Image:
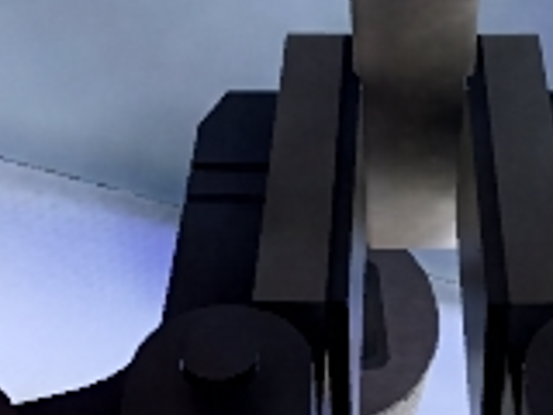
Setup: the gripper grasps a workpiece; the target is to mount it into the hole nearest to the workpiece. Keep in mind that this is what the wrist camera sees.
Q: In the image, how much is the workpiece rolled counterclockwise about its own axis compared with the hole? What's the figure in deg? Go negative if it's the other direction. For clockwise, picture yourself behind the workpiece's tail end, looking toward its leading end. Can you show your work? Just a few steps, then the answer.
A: Across its leading end, its midline runs from (365, 205) to (462, 204)
Matched to the hole, that would run from (366, 210) to (461, 199)
So it's rolled about 6° clockwise
Answer: -6
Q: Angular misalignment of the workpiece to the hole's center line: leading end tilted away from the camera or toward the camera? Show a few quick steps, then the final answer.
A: If it were straight, the workpiece would be seen about 28° from end-on
It's seen about 26° from end-on
Its tail end leans 28 - 26 = 2° toward the camera, so its leading end points away from the camera
Answer: away
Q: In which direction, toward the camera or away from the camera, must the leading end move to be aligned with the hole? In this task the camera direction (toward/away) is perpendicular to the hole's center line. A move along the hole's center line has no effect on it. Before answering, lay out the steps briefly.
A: Leading end at (413, 204), hole at (325, 316)
Gap along the axis ≈ 25.2 mm
Pushed straight in, it lands at (389, 302)
Its miss has a component of 26.6 px away from the camera
Scale that way ≈ 7.75 px/mm
Offset = 26.6 / 7.75 = 3.4 mm
Answer: toward
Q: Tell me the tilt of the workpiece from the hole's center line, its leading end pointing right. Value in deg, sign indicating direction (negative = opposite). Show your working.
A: Leading end at (413, 204)
30 mm back along its center line: (413, 49)
If it were straight, that would be at (454, 44)
The difference has a component of 38.8 px left
At about 11.6 px/mm, that's 38.8 / 11.6 = 3.3 mm
Its tail end leans asin(3.3 / 30) = 6° that way, so its leading end points right
Answer: 6
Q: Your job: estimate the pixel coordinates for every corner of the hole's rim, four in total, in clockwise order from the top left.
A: (273, 275), (367, 269), (378, 358), (281, 365)
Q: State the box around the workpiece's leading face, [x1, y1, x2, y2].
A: [365, 161, 463, 249]
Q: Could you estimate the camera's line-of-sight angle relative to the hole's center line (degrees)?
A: 24°
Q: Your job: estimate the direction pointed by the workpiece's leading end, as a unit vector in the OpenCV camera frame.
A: [0.01, 0.43, 0.90]
